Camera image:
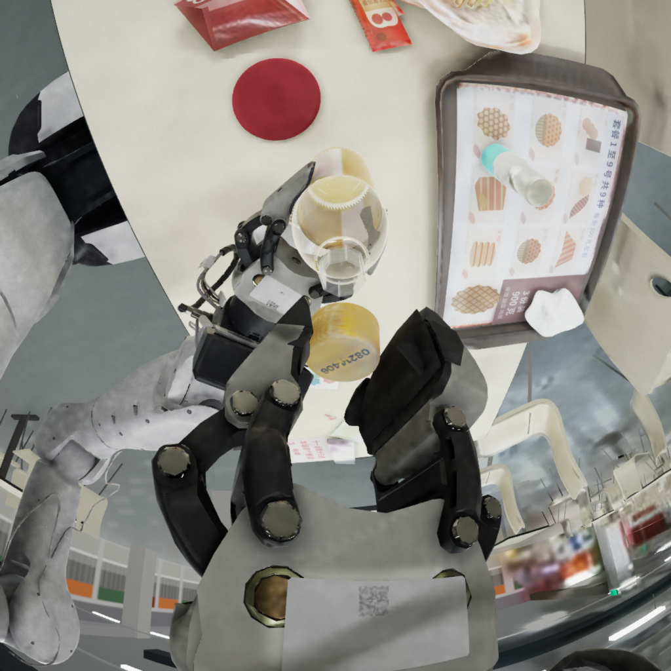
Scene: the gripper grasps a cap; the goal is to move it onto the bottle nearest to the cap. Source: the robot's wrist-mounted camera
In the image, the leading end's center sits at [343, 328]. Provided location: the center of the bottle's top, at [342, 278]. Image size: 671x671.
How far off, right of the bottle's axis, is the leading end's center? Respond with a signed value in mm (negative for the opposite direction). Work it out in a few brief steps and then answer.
Leading end at [343, 328], bottle at [342, 278]
Gap along the axis ≈ 38.0 mm
Pushed straight on, it lands at [340, 274]
Its miss has a component of 1.6 px left
Scale that way ≈ 2.03 px/mm
Offset = 1.6 / 2.03 = 0.8 mm
Answer: -0.8
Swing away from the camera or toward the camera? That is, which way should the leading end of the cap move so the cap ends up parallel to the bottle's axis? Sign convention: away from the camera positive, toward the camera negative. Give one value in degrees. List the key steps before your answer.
Leading end at [343, 328]
10 mm back along its center line: [342, 347]
If it were straight, that would be at [344, 346]
The difference has a component of 0.2 px away from the camera
At about 1.74 px/mm, that's 0.2 / 1.74 = 0.1 mm
Its back end leans asin(0.1 / 10) = 1° that way, so its leading end points toward the camera
Answer: 1
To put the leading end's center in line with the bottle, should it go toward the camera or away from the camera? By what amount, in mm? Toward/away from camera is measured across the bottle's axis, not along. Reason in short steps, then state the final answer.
Leading end at [343, 328], bottle at [342, 278]
Gap along the axis ≈ 38.0 mm
Pushed straight on, it lands at [340, 274]
Its miss has a component of 4.5 px toward the camera
Scale that way ≈ 1.64 px/mm
Offset = 4.5 / 1.64 = 2.7 mm
Answer: away, 2.7 mm
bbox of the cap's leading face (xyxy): [307, 301, 379, 352]
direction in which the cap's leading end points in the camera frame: [0.05, -0.72, 0.69]
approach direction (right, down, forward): [-0.02, -0.72, 0.70]
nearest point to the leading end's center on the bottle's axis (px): [345, 333]
